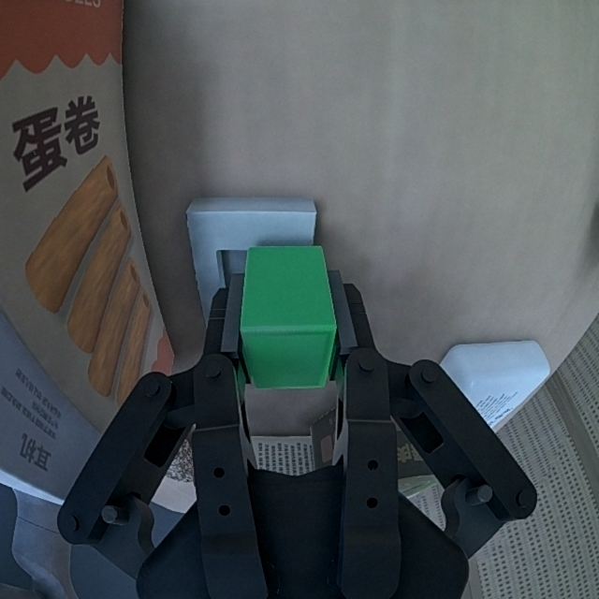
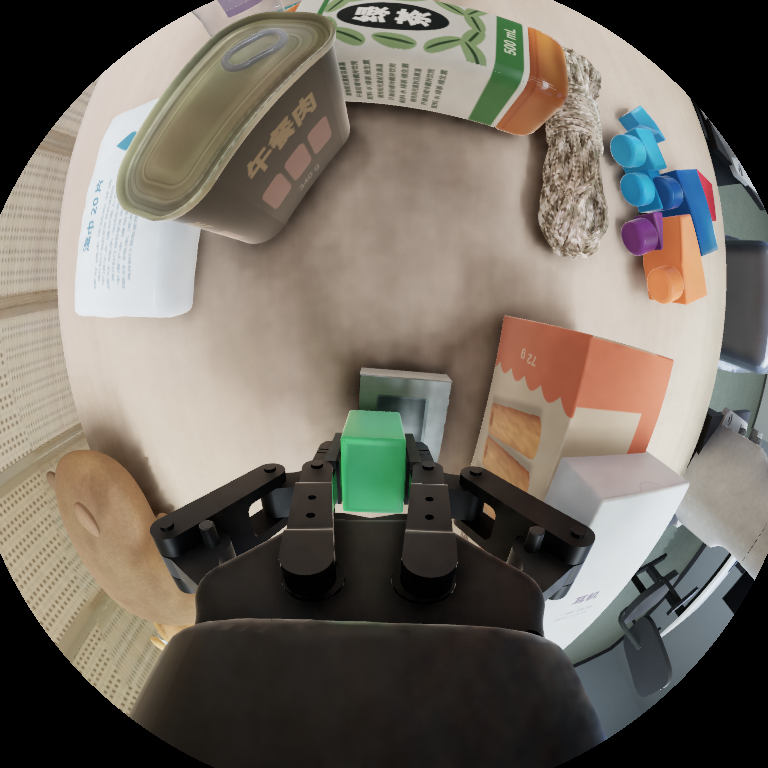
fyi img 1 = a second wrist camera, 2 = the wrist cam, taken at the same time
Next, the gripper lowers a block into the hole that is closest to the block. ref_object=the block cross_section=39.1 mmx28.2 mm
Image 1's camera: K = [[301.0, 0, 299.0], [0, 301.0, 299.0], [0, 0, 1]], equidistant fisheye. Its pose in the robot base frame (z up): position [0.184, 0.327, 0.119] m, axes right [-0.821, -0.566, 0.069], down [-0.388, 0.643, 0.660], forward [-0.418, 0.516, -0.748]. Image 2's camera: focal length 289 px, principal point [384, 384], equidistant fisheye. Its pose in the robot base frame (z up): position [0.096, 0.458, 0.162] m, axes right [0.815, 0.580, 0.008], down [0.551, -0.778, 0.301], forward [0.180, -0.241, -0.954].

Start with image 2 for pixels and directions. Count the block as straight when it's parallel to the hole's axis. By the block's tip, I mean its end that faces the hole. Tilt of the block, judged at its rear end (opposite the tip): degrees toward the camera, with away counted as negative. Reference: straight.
5°
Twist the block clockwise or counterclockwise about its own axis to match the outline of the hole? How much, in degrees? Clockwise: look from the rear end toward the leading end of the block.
Clockwise, 3°
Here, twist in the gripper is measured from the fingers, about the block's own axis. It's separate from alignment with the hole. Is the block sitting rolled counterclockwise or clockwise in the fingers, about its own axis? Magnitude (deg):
Clockwise, 1°
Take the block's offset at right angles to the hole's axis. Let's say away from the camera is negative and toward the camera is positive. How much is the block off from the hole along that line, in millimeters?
-6 mm
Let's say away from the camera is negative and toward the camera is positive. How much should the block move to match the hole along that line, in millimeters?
+6 mm
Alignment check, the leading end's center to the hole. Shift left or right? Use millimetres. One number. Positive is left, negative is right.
-15
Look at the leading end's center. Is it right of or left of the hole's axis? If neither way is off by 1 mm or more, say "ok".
Left
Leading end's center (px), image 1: [285, 282]
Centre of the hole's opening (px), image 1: [252, 288]
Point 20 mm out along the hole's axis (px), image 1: [250, 320]
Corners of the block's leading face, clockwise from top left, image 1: [247, 245], [322, 243], [315, 311], [255, 313]
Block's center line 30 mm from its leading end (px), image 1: [287, 340]
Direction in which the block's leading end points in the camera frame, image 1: [-0.06, -0.73, 0.68]
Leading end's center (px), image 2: [374, 443]
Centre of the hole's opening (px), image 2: [400, 429]
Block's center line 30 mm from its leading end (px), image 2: [373, 468]
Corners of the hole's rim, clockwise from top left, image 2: [377, 394], [430, 398], [421, 460], [372, 457]
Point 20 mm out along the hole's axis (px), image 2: [402, 447]
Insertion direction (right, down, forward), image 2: [-0.01, -0.30, 0.95]
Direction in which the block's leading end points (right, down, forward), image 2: [-0.02, -0.21, 0.98]
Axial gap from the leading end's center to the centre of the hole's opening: 5 mm
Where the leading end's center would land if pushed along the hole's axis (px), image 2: [374, 439]
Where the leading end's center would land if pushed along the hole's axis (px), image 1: [285, 275]
